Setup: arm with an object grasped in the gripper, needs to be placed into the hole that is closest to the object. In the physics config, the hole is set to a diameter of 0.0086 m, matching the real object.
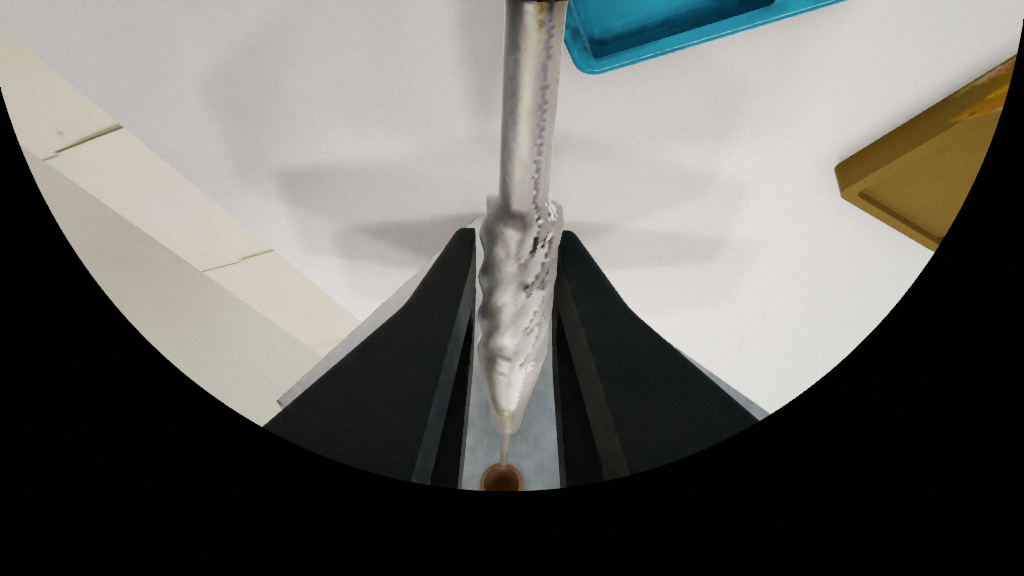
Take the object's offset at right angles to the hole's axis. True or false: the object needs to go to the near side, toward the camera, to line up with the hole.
True

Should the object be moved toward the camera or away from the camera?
toward the camera

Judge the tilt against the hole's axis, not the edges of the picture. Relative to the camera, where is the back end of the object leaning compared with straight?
Away from the camera

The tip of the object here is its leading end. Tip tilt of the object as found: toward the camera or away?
As found, the tip is tilted 11° toward the camera.
